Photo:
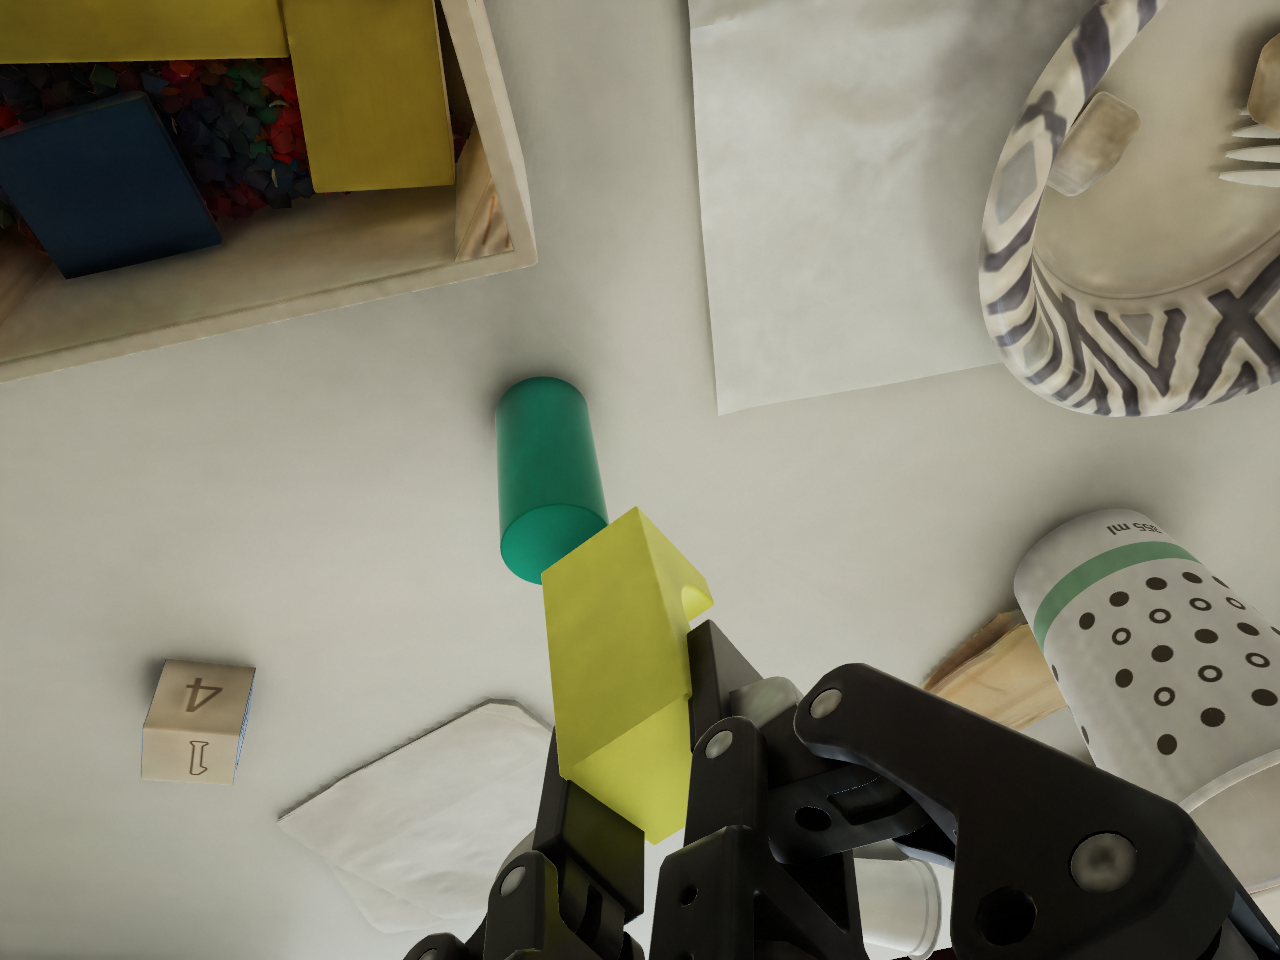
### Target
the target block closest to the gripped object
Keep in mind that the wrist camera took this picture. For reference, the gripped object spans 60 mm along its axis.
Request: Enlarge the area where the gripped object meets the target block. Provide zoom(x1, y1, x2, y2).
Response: zoom(340, 360, 930, 950)
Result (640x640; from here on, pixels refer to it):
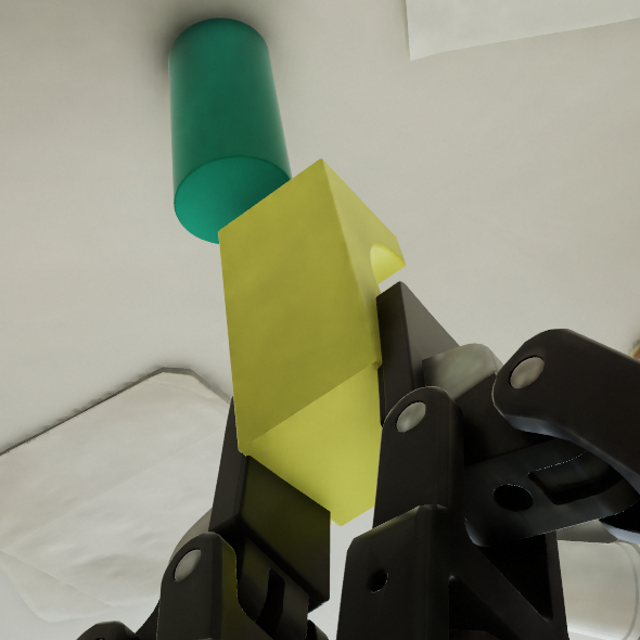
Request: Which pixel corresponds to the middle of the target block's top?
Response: [235, 202]
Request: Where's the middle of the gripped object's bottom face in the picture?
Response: [308, 234]
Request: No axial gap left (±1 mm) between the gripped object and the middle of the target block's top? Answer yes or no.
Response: no
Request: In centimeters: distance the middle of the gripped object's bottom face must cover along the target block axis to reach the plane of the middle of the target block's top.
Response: 1.64 cm
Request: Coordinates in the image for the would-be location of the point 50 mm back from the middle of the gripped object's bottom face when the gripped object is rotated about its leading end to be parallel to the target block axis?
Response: [345, 426]
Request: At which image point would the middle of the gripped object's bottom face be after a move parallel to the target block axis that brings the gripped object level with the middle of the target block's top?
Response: [299, 186]
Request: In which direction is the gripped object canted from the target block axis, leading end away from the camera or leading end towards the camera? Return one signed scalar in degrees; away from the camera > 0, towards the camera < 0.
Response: +7
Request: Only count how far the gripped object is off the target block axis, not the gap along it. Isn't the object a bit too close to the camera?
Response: Yes
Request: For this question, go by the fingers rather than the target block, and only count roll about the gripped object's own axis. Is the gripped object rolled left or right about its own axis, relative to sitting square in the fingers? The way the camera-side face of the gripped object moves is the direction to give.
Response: right
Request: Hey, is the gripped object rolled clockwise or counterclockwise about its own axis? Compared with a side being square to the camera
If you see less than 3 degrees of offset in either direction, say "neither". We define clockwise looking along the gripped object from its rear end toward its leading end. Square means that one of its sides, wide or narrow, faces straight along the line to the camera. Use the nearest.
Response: counterclockwise
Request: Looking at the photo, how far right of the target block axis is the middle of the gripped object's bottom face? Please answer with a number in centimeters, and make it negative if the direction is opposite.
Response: +1.55
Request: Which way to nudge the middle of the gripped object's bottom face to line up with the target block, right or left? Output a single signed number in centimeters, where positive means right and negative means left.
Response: -1.55
